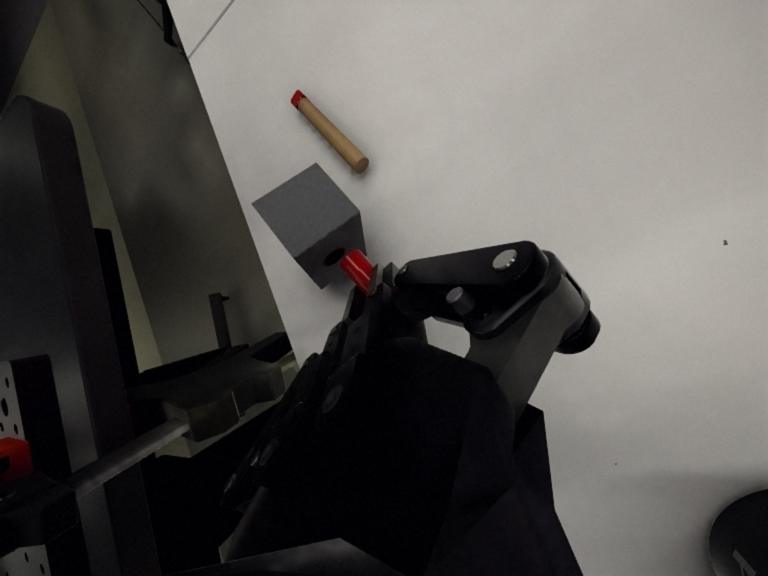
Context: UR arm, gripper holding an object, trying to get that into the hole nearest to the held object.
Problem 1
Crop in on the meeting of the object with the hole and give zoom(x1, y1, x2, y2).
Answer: zoom(280, 200, 380, 300)
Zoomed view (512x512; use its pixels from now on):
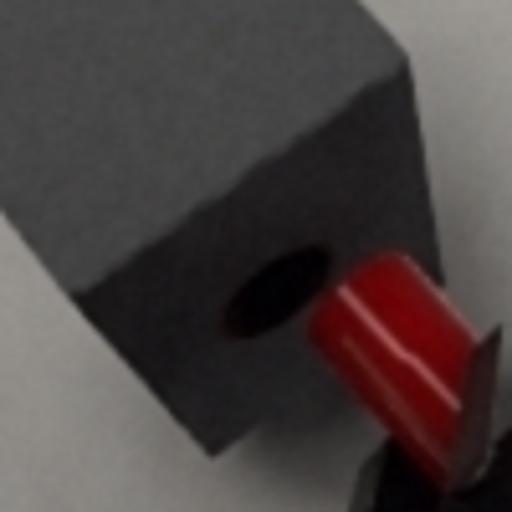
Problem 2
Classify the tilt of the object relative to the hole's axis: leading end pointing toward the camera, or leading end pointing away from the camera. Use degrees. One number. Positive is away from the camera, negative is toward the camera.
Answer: -3
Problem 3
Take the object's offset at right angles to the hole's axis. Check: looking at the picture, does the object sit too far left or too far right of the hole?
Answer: Too far right
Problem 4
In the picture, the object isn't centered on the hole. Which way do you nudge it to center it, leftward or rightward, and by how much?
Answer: Leftward, 7.4 mm
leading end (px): [357, 296]
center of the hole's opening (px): [277, 294]
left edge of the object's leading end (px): [308, 337]
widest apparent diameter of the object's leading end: 128 px
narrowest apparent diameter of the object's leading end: 43 px
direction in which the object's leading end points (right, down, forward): [-0.64, -0.75, 0.16]
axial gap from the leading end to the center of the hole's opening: 8.0 mm
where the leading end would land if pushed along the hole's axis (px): [318, 249]
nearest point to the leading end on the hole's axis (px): [315, 341]
